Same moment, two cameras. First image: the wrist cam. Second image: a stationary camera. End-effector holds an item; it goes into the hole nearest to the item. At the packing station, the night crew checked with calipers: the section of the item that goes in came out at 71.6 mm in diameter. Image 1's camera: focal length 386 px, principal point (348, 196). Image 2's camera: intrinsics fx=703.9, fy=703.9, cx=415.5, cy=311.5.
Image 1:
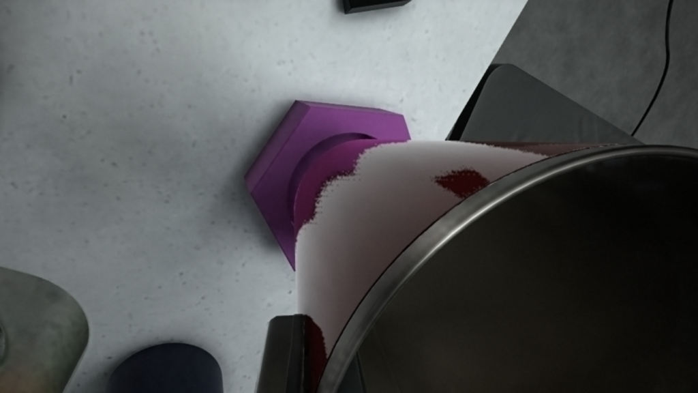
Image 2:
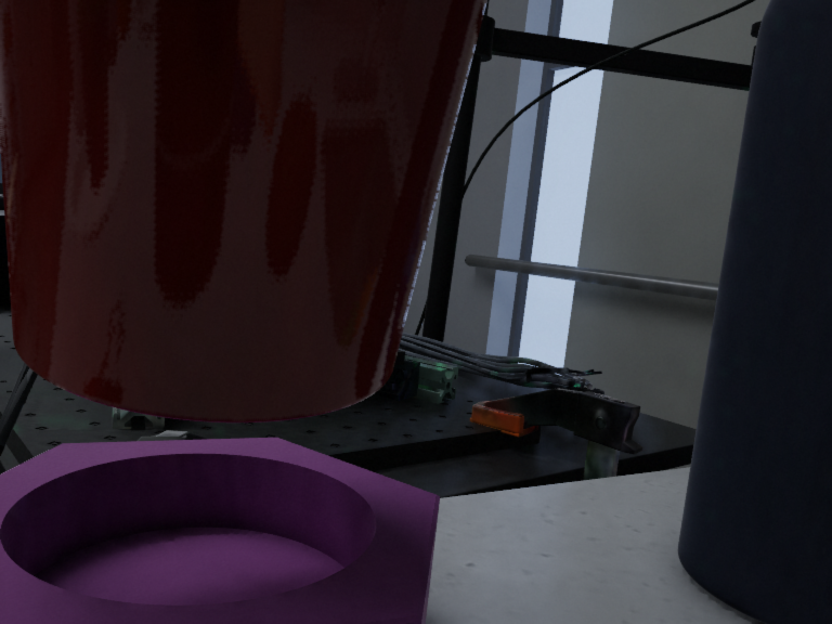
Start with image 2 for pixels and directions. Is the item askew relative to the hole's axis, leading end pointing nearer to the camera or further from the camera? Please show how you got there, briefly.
If it were straight, the item would be seen about 80° from end-on
It's seen about 69° from end-on
Its rear end leans 80 - 69 = 11° nearer to the camera, so its leading end points further from the camera
Answer: Further
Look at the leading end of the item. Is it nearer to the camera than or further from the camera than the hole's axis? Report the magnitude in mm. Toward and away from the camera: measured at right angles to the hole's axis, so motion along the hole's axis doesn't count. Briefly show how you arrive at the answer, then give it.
Image 2: leading end at (217, 342), hole at (202, 511)
Image 1: leading end at (363, 209), hole at (348, 194)
Let g be the gap along the axis, d the offset away from image 2's camera, and s the offset to the right in image 2
s ≈ 0.5 mm
In image 2 it looks 31.5 mm out along the axis: 0.92 g + 0.39 d = 31.5
In image 1 it looks 10.4 mm out along the axis: 0.47 g + 0.88 d - 0.03 s = 10.4
Solving: g = 37.8 mm, d = -8.3 mm
Answer: Nearer, 8.3 mm
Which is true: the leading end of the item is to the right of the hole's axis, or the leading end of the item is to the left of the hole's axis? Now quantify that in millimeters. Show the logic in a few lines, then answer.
Leading end at (217, 342), hole at (202, 511)
Gap along the axis ≈ 37.8 mm
Pushed straight in, it lands at (203, 528)
Its miss has a component of 2.3 px to the right
Scale that way ≈ 5.05 px/mm
Offset = 2.3 / 5.05 = 0.5 mm
Answer: Right, 0.5 mm
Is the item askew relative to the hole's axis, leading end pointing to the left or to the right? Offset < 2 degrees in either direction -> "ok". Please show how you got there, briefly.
Leading end at (217, 342)
50 mm back along its center line: (245, 76)
If it were straight, that would be at (237, 79)
The difference has a component of 6.8 px to the right
At about 5.77 px/mm, that's 6.8 / 5.77 = 1.2 mm
Its rear end leans asin(1.2 / 50) = 1° that way, so its leading end points to the left
Answer: ok
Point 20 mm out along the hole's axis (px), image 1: (360, 206)
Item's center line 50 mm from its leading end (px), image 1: (396, 241)
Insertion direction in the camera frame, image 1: [-0.35, -0.32, 0.88]
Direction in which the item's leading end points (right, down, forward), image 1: [-0.21, -0.21, 0.95]
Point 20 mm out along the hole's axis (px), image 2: (209, 419)
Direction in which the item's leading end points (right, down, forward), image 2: [-0.18, 0.94, 0.28]
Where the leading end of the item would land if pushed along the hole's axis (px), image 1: (338, 186)
